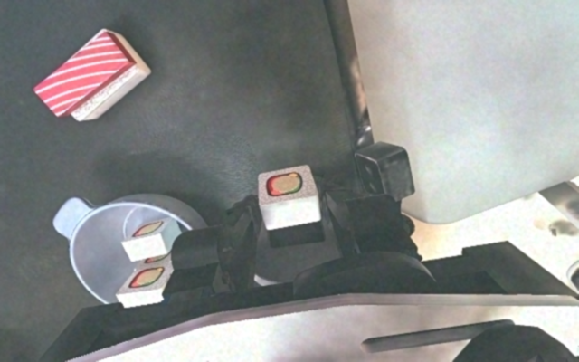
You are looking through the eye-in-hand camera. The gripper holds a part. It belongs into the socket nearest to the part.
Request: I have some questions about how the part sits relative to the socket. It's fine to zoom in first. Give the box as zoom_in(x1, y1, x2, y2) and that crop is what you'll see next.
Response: zoom_in(230, 150, 360, 280)
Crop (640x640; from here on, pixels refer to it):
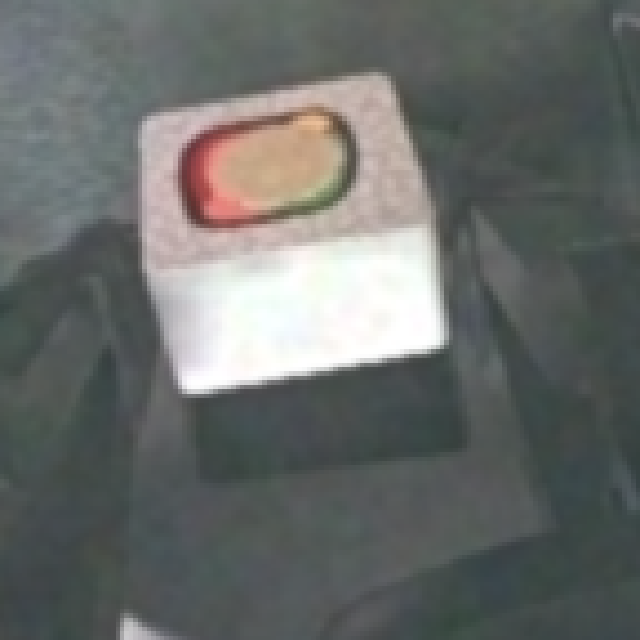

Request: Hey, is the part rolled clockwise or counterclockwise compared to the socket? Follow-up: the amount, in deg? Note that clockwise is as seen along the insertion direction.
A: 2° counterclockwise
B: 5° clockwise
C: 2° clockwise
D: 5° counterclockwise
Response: A

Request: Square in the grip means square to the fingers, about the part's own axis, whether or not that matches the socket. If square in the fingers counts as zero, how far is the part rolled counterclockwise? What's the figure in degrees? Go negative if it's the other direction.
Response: 3

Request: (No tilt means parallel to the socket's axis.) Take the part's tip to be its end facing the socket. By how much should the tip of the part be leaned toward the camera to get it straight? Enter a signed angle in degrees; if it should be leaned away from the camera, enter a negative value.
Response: -14°

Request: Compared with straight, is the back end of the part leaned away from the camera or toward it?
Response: Away from the camera

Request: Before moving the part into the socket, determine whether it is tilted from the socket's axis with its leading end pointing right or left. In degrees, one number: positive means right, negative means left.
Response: 1

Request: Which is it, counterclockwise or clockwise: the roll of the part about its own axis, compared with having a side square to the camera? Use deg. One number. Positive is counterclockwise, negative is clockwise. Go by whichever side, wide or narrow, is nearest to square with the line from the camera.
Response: -2

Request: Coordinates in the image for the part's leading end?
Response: [300, 283]

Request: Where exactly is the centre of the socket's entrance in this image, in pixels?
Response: [314, 345]

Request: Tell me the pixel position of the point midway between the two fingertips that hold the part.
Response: [286, 208]

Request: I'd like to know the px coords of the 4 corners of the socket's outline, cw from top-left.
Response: [175, 256], [426, 219], [475, 448], [184, 489]

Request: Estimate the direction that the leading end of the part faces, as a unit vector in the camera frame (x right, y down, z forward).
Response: [0.16, 0.81, 0.57]

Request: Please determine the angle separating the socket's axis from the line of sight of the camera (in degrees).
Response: 33

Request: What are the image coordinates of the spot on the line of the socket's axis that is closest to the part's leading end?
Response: [303, 287]

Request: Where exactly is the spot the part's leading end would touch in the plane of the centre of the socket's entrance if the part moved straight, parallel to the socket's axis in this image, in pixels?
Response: [310, 341]

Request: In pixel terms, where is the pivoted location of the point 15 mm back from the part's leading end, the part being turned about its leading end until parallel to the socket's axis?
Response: [288, 219]
